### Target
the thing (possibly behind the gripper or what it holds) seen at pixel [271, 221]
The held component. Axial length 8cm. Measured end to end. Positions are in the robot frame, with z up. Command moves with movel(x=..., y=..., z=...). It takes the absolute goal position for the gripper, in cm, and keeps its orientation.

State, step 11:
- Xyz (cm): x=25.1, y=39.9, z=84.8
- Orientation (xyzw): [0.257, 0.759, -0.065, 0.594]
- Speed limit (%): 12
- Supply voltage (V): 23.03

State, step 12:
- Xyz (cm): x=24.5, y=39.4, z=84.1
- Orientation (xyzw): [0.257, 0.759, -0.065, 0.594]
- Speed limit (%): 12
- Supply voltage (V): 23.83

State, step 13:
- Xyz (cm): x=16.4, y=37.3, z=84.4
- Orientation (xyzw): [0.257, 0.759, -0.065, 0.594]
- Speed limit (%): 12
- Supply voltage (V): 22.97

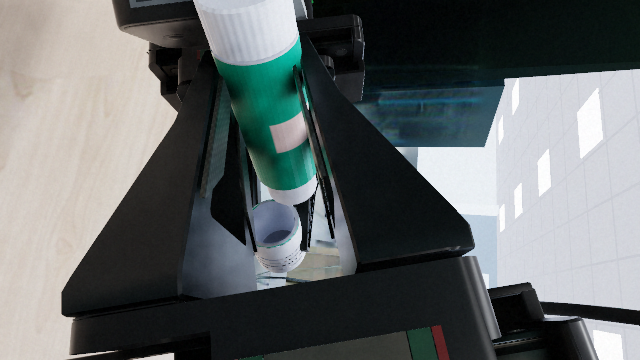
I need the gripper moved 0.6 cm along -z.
movel(x=16.4, y=37.3, z=83.8)
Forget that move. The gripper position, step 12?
x=24.5, y=39.4, z=84.1
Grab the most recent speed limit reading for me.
12%
